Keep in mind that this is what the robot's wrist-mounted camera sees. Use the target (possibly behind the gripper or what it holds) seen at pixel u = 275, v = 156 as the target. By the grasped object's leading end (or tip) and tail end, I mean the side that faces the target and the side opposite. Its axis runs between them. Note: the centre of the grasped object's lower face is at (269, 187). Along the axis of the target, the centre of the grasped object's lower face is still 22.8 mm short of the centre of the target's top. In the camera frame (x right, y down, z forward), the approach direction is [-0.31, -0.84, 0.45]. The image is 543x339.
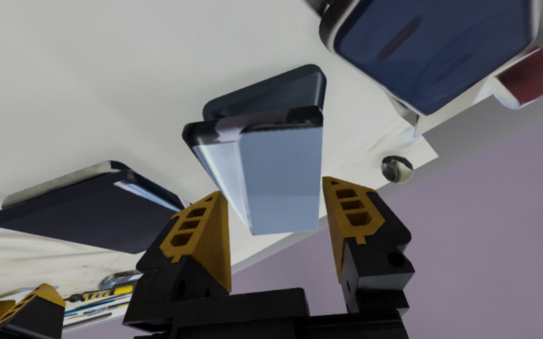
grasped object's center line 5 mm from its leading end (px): (270, 193)
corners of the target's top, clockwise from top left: (196, 113), (330, 70), (314, 176), (248, 199)
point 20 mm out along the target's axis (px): (284, 178)
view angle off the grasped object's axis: 56 degrees
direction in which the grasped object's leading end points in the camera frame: [-0.05, -0.78, 0.62]
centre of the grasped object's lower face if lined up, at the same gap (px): (286, 181)
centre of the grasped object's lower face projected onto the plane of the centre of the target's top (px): (260, 161)
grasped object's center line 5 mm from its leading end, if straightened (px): (272, 193)
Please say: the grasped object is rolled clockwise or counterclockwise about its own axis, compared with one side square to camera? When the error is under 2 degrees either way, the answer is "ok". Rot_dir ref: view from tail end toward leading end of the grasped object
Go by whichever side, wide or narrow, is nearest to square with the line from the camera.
counterclockwise
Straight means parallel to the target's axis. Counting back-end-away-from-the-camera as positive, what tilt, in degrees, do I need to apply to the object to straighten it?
13 degrees
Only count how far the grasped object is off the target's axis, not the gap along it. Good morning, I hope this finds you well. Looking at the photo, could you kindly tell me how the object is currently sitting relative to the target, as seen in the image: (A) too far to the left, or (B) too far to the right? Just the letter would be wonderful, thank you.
A
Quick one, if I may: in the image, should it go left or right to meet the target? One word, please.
right
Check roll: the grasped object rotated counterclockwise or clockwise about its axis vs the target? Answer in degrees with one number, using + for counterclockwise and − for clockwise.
0
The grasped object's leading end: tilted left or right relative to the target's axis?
right
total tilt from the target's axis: 18 degrees
